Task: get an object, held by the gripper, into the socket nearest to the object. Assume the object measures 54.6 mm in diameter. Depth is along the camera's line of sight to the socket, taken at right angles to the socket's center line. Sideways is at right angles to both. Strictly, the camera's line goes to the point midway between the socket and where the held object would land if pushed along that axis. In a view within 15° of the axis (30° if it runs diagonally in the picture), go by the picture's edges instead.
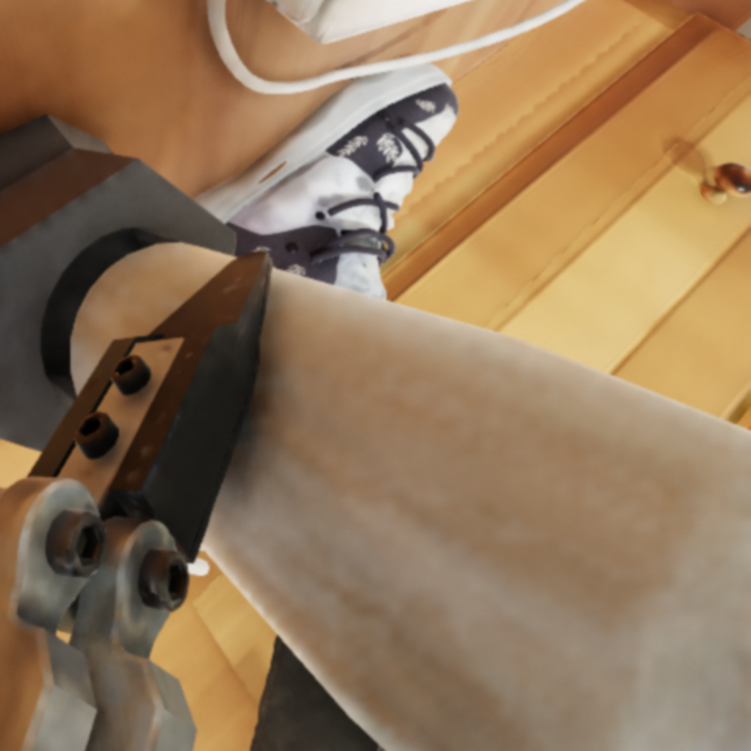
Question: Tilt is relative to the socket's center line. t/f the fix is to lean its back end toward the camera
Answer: false
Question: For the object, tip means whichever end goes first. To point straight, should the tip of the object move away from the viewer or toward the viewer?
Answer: toward
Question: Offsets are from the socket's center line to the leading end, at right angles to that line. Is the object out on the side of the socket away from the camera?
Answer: Yes
